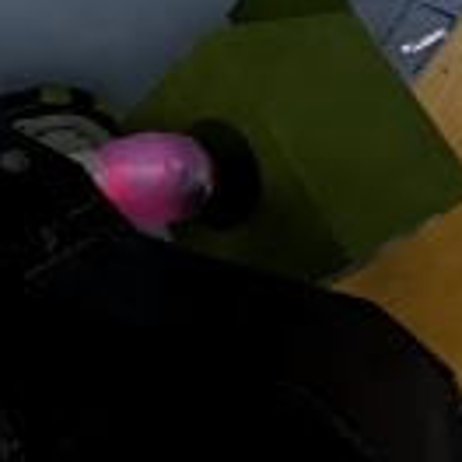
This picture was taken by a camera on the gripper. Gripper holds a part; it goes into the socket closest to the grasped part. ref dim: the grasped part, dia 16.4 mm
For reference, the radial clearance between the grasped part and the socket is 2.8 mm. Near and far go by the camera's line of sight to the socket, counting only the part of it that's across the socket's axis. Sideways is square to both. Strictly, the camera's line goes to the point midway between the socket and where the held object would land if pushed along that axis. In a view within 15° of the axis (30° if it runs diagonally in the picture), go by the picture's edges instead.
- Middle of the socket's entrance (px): (216, 174)
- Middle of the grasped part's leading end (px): (203, 174)
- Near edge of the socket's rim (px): (257, 160)
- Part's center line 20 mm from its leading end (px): (119, 179)
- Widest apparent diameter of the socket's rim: 118 px
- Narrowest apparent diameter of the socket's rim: 82 px
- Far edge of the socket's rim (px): (178, 186)
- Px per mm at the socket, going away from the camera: 3.7
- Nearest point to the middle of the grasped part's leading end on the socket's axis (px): (205, 177)
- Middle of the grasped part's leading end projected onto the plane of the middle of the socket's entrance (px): (213, 171)
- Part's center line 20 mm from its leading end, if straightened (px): (129, 198)

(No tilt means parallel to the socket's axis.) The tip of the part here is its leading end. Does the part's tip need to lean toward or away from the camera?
It needs to lean away from the camera.

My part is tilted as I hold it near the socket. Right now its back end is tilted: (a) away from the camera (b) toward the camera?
a

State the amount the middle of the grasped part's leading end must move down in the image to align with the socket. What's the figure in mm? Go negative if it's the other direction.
+0.7

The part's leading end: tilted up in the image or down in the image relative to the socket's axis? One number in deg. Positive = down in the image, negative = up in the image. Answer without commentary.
+10
